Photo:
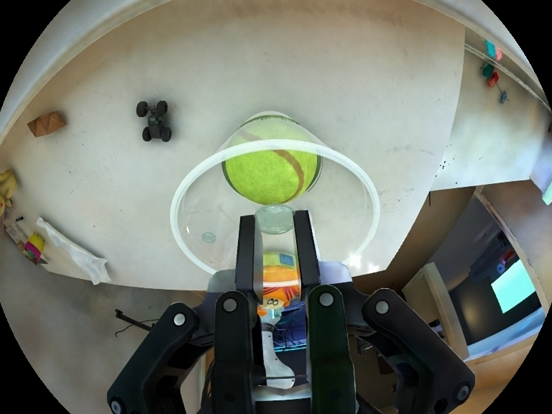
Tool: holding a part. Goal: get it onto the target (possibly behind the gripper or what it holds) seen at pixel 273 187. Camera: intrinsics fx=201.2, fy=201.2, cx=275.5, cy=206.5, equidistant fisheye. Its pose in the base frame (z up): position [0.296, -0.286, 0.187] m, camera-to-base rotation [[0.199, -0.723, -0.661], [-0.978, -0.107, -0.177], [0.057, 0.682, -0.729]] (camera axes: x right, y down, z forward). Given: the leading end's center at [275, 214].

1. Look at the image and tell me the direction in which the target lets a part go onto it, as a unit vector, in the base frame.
[0.00, 0.00, -1.00]
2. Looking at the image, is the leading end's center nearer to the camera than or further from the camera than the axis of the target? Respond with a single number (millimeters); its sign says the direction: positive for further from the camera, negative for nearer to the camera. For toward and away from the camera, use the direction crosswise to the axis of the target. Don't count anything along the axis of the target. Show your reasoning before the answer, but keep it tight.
Leading end at [275, 214], target at [273, 187]
Gap along the axis ≈ 26.1 mm
Pushed straight on, it lands at [272, 182]
Its miss has a component of 5.1 px nearer to the camera
Scale that way ≈ 1.38 px/mm
Offset = 5.1 / 1.38 = 3.7 mm
=> -3.7
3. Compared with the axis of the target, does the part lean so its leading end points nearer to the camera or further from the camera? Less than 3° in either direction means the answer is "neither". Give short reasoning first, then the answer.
Leading end at [275, 214]
10 mm back along its center line: [276, 232]
If it were straight, that would be at [276, 230]
The difference has a component of 2.0 px further from the camera
At about 1.44 px/mm, that's 2.0 / 1.44 = 1.4 mm
Its tail end leans asin(1.4 / 10) = 8° that way, so its leading end points nearer to the camera
=> nearer
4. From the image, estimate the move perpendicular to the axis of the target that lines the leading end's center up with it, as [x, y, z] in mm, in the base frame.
[-3.6, -1.1, 0.0]
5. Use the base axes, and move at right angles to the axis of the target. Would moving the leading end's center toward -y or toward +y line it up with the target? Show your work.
Move to the right ≈ 0.2 mm, along [0.25, -0.97, 0.00]
Move further from the camera ≈ 3.7 mm, along [-0.97, -0.25, 0.00]
y: 0.2 × -0.97 + 3.7 × -0.25 = -1.1 mm
=> -y
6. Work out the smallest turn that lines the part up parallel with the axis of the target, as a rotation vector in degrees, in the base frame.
[-1, 8, 0]
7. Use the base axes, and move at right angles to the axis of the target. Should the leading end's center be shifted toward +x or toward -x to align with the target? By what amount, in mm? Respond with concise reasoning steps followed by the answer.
Move to the right ≈ 0.2 mm, along [0.25, -0.97, 0.00]
Move further from the camera ≈ 3.7 mm, along [-0.97, -0.25, 0.00]
x: 0.2 × 0.25 + 3.7 × -0.97 = -3.5 mm
=> 3.5 mm -x
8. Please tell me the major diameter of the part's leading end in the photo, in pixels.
42
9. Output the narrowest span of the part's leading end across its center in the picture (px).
25
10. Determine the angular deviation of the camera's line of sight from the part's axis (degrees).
54
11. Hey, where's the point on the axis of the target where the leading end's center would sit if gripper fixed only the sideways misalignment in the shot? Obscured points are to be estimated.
[275, 220]
